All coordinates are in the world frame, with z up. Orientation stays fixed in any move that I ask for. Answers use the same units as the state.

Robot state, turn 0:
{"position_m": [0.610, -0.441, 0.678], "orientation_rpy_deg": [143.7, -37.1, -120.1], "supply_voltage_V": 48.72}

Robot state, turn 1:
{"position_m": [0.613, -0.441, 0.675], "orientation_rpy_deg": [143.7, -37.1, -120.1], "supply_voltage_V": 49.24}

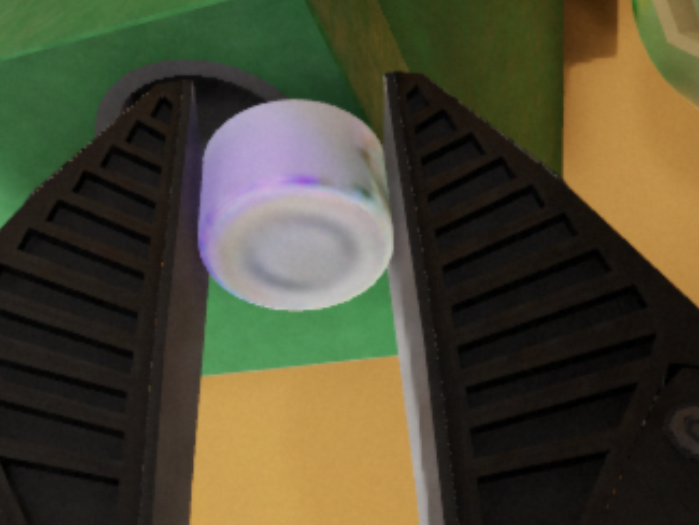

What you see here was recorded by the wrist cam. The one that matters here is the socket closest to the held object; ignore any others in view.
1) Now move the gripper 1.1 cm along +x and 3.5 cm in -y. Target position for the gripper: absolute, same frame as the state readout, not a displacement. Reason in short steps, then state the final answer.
Now at [0.613, -0.441, 0.675]
Move by [0.011, -0.035, 0.000]
x: 0.613 + 0.011 = 0.624
y: -0.441 - 0.035 = -0.476
z: 0.675 + 0.000 = 0.675
Final answer: [0.624, -0.476, 0.675]
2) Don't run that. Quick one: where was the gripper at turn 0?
[0.610, -0.441, 0.678]
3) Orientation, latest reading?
[143.7, -37.1, -120.1]
